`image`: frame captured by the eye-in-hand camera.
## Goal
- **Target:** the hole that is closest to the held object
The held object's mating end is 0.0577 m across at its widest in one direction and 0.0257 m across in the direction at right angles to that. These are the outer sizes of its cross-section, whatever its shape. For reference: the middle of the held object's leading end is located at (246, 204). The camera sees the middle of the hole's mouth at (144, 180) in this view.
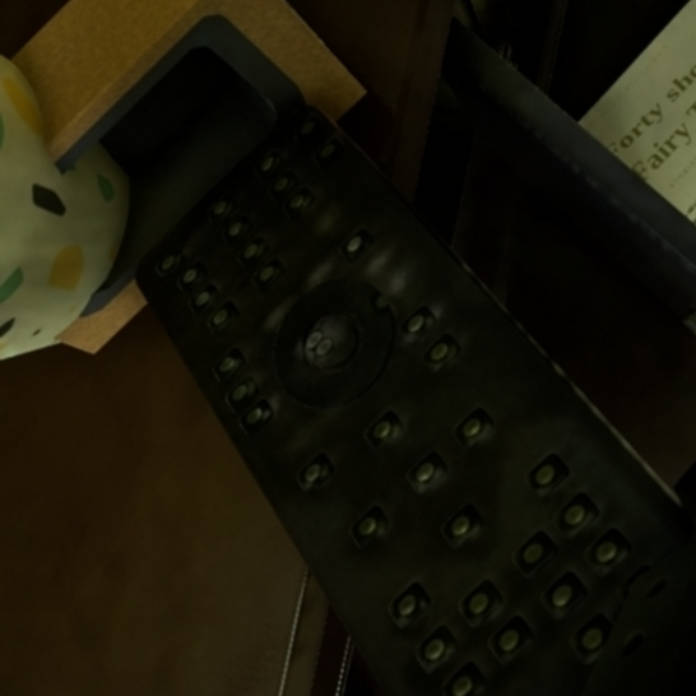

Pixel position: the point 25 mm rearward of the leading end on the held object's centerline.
(295, 270)

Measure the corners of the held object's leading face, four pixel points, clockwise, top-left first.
(131, 263), (300, 100), (352, 150), (197, 298)

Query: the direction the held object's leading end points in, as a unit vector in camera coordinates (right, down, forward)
[-0.58, -0.65, 0.50]

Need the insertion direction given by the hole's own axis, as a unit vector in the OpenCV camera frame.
[-0.56, -0.66, 0.50]

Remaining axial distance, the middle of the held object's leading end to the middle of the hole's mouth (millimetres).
2.4 mm

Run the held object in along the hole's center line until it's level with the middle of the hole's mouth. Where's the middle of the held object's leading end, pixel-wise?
(241, 198)

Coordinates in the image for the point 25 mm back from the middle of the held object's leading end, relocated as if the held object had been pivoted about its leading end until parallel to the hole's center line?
(293, 271)

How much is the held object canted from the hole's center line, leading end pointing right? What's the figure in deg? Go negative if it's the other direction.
-1

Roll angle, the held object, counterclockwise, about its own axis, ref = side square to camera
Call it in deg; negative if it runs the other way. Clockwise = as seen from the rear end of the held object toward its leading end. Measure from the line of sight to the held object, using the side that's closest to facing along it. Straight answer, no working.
12

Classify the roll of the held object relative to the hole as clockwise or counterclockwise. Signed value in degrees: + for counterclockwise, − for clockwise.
-1

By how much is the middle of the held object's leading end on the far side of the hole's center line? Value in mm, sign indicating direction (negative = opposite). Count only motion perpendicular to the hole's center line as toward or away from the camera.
19.8

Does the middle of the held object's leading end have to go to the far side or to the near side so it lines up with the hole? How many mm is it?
Near side, 19.8 mm

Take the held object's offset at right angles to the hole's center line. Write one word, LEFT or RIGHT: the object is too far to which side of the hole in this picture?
RIGHT

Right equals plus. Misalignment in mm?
15.8 mm
